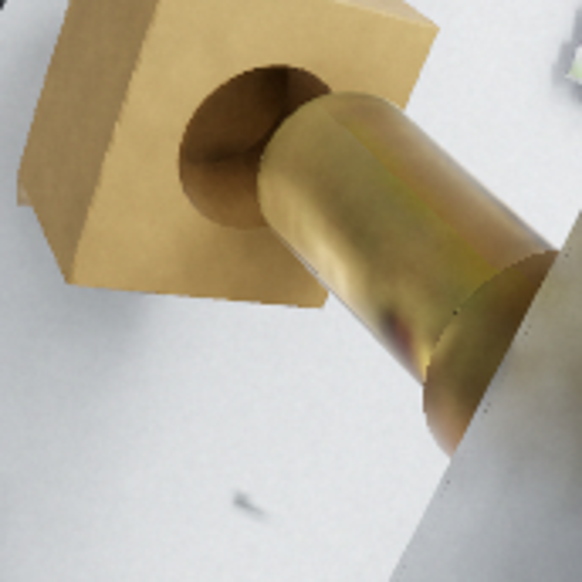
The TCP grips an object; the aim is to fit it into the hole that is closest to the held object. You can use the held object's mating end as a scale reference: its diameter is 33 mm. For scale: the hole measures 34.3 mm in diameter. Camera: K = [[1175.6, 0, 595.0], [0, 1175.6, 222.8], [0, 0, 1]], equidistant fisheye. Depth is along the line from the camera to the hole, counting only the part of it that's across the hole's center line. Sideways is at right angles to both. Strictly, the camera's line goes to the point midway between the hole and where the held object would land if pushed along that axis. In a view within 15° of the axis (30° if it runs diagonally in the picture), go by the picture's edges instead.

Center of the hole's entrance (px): (263, 149)
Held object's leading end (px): (335, 169)
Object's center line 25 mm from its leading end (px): (392, 225)
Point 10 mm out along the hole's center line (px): (283, 173)
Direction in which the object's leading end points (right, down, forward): [-0.56, -0.42, 0.71]
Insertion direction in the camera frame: [-0.58, -0.48, 0.65]
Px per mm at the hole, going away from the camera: 4.3
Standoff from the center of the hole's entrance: 9.0 mm
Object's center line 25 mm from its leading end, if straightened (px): (396, 234)
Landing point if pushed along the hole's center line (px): (316, 148)
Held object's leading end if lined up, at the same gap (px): (281, 171)
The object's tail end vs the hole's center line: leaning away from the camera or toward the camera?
Toward
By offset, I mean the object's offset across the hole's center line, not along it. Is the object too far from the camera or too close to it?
Too far from the camera, by 8.3 mm.
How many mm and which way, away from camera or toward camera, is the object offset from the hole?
8.3 mm away from the camera.
